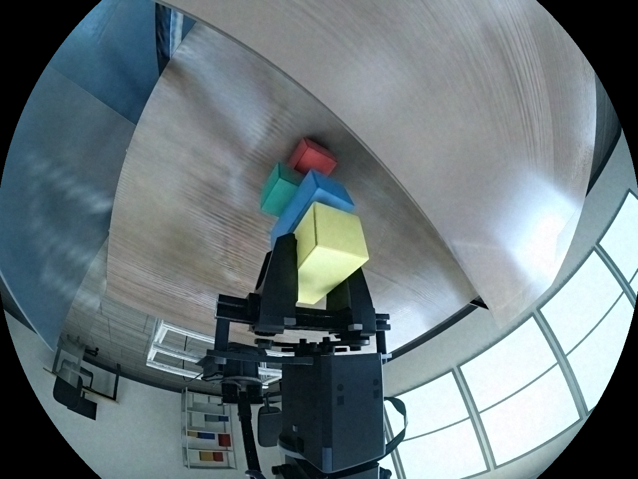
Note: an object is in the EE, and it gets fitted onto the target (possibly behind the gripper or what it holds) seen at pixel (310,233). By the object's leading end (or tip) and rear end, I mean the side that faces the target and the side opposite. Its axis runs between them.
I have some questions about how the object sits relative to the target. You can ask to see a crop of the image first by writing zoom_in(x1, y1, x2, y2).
zoom_in(240, 150, 420, 330)
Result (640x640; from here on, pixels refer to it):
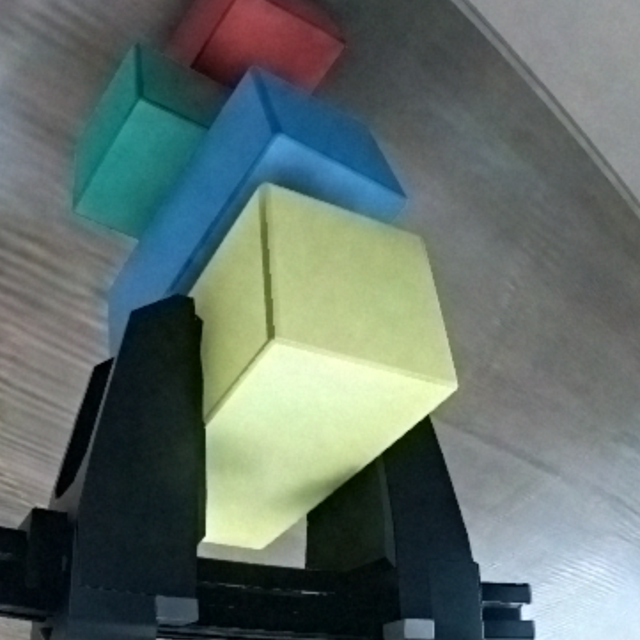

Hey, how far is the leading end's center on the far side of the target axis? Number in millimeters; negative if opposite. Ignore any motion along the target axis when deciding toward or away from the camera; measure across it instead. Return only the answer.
-0.3

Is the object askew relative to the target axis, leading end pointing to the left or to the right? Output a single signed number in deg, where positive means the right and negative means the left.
9

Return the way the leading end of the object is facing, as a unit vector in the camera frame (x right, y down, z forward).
[-0.06, -0.79, 0.62]

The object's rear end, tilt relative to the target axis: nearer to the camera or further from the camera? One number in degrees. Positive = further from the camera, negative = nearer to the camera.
9

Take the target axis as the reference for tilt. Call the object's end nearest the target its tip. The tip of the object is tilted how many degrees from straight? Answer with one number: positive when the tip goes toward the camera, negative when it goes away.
+9°

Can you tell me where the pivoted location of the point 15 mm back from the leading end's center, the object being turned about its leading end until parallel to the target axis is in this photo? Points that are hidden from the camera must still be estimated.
(271, 387)

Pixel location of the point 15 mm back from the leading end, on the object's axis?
(259, 398)

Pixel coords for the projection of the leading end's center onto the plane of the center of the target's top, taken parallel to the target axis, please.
(248, 295)

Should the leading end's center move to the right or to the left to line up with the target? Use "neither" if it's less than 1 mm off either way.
neither

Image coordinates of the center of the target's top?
(250, 296)

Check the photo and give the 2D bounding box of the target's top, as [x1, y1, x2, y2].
[105, 128, 414, 422]

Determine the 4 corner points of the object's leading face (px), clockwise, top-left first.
(261, 176), (425, 234), (252, 424), (121, 395)

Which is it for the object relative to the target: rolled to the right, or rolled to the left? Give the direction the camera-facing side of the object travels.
left

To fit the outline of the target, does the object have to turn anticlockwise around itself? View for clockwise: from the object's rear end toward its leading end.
no

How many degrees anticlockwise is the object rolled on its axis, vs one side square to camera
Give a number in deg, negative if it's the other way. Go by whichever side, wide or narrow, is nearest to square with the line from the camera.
-28

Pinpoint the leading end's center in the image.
(255, 324)
